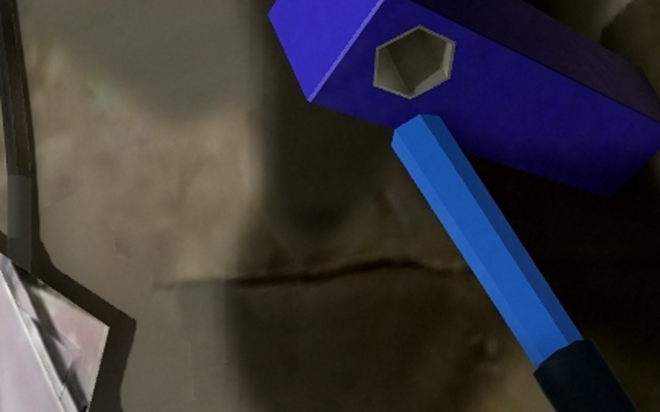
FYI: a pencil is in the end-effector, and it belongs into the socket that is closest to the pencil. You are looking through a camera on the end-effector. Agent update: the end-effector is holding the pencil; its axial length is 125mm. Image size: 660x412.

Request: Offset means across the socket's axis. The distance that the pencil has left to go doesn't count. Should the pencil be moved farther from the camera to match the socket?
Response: Yes
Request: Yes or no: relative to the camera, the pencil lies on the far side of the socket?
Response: No
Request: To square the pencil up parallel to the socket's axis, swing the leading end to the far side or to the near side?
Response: far side
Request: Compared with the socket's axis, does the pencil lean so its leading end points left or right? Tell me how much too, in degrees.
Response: left, 6°
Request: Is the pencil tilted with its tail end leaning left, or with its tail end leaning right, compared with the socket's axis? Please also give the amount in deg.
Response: right, 6°
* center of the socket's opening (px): (414, 63)
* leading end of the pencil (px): (415, 130)
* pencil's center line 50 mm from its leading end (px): (578, 382)
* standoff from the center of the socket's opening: 13.9 mm
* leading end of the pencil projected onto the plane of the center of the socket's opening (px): (384, 67)
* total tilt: 16°
